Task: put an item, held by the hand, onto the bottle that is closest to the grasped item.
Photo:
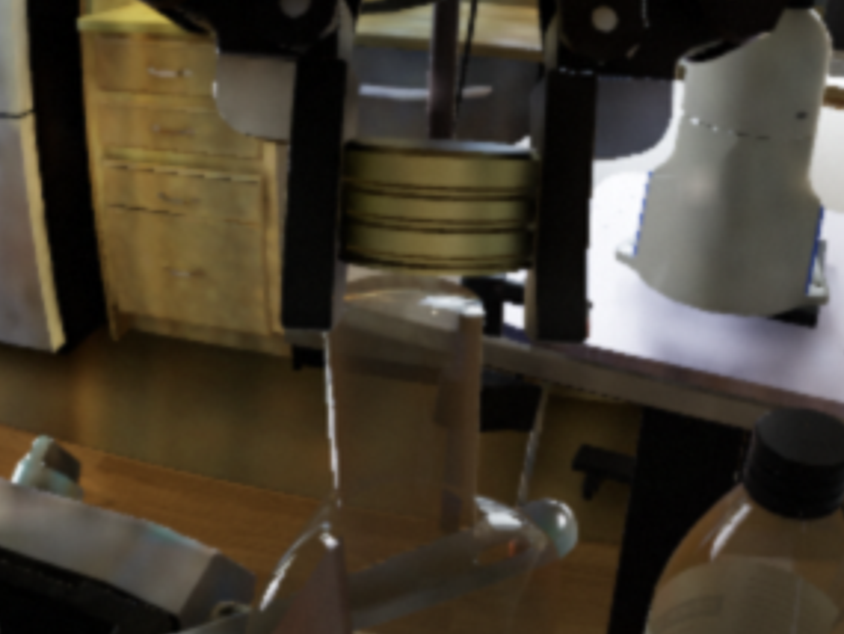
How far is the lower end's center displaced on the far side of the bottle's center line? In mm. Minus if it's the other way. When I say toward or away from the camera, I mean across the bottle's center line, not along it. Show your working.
Lower end at (435, 256), bottle at (403, 307)
Gap along the axis ≈ 9.1 mm
Pushed straight on, it lands at (433, 311)
Its miss has a component of 3.0 px nearer to the camera
Scale that way ≈ 3.04 px/mm
Offset = 3.0 / 3.04 = 1.0 mm
Answer: -1.0

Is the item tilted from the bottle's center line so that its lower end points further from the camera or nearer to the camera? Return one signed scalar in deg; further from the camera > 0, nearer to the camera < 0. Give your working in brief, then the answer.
If it were straight, the item would be seen about 66° from end-on
It's seen about 80° from end-on
Its upper end leans 80 - 66 = 14° further from the camera, so its lower end points nearer to the camera
Answer: -14

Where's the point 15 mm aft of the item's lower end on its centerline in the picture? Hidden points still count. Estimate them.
(440, 155)

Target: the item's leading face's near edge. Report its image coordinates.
(437, 277)

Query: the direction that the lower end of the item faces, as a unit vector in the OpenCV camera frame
[-0.07, 0.99, 0.14]
